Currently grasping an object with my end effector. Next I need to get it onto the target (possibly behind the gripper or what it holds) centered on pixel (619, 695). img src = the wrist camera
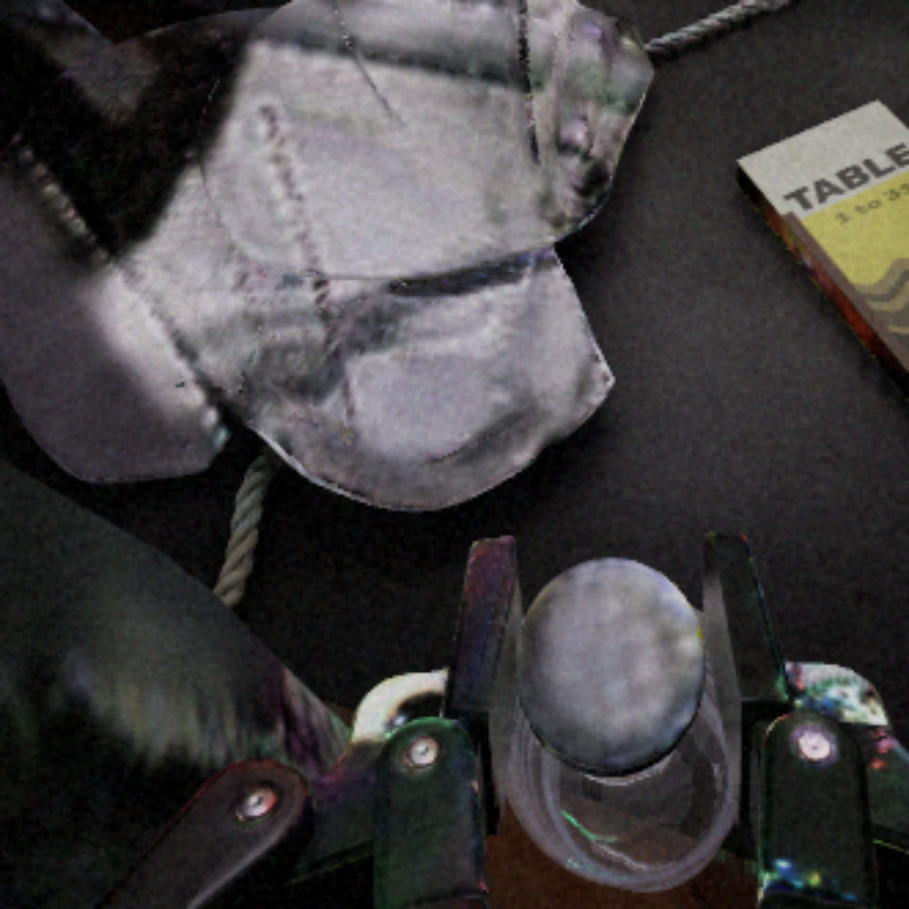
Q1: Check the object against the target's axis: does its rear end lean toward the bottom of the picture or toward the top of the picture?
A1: down
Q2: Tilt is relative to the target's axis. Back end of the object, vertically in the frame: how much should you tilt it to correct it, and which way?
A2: 8.1°, up
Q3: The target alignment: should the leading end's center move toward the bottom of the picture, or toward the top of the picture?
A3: up
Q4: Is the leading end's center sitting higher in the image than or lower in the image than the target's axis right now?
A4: lower
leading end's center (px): x=610, y=667
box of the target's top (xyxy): [532, 603, 707, 799]
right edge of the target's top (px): x=708, y=694
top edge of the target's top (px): x=618, y=602
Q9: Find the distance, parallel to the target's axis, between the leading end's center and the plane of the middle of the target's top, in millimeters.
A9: Can't tell exactly when looking along the axis: probably 24 to 46 mm. A side view would help.
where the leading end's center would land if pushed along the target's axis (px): x=623, y=712
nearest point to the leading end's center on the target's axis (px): x=604, y=647
